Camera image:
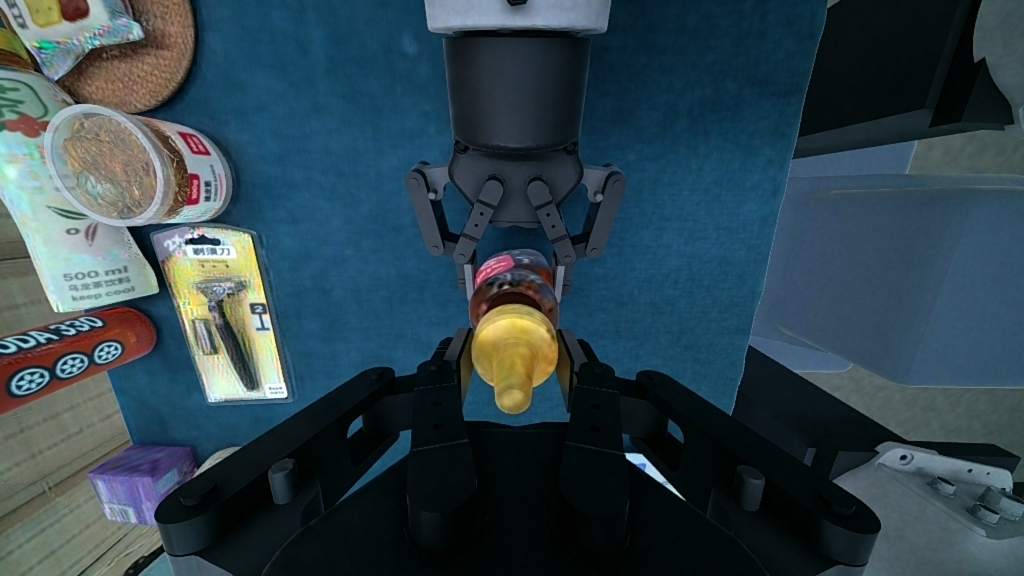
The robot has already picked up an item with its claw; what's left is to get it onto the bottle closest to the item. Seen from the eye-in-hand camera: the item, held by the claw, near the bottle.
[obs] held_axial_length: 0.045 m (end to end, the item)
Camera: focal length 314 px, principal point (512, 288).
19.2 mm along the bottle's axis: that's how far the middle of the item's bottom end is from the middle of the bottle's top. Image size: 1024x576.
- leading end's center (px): (514, 341)
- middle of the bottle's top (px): (513, 326)
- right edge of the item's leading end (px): (555, 341)
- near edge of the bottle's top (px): (513, 295)
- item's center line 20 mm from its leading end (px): (514, 361)
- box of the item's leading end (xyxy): [474, 303, 555, 376]
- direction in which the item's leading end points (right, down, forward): [0.02, -0.31, 0.95]
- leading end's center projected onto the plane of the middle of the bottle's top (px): (514, 326)
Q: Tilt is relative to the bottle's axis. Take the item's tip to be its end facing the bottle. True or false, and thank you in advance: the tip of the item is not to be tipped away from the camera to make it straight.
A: False
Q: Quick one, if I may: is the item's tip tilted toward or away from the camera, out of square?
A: Toward
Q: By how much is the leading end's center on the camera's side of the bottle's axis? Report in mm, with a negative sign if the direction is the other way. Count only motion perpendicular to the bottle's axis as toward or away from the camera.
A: -0.1
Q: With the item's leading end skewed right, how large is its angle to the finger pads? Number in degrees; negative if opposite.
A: 1
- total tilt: 3°
